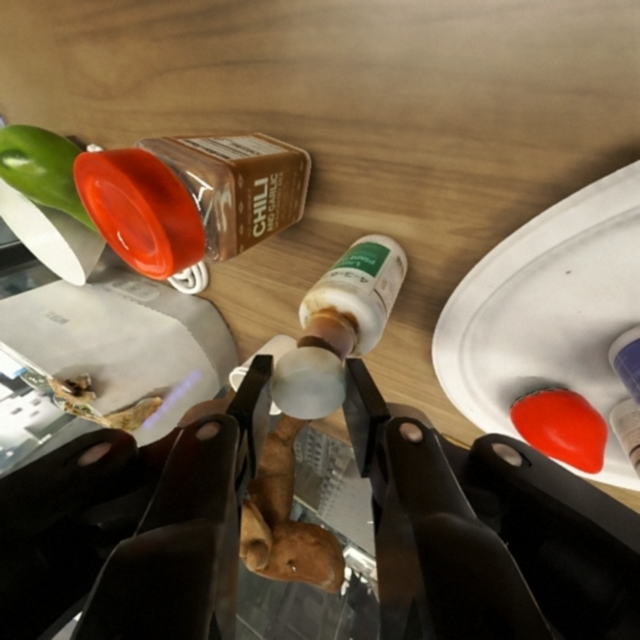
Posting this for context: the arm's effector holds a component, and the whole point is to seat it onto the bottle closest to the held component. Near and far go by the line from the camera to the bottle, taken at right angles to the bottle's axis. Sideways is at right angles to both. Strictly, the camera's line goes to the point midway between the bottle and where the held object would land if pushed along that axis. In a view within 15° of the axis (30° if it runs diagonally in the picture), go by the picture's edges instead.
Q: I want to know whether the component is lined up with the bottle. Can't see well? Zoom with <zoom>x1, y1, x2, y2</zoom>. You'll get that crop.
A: <zoom>260, 290, 380, 410</zoom>
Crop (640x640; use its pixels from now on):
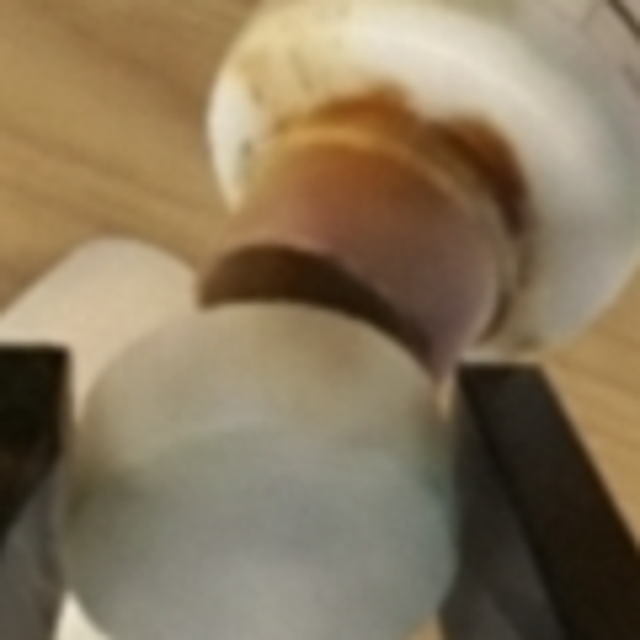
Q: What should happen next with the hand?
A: Tilt the component's tail end 22.8° left and 17.8° to the far side, pivoting on its leading end. Move the component 1 mm left and 2 mm to the far side. Then guide it straight on.
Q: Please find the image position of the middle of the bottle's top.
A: [310, 341]
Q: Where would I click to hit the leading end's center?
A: [262, 442]
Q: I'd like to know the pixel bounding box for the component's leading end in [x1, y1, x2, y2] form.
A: [77, 297, 446, 564]
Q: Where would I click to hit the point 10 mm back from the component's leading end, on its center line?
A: [262, 552]
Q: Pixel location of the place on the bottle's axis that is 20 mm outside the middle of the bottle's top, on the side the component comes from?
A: [186, 536]
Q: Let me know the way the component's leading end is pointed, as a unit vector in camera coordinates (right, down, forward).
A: [-0.04, -0.54, 0.84]
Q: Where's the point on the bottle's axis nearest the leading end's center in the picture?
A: [244, 446]
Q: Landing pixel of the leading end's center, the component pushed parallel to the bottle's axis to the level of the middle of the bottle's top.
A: [328, 336]
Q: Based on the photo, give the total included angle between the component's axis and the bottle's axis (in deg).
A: 28.6
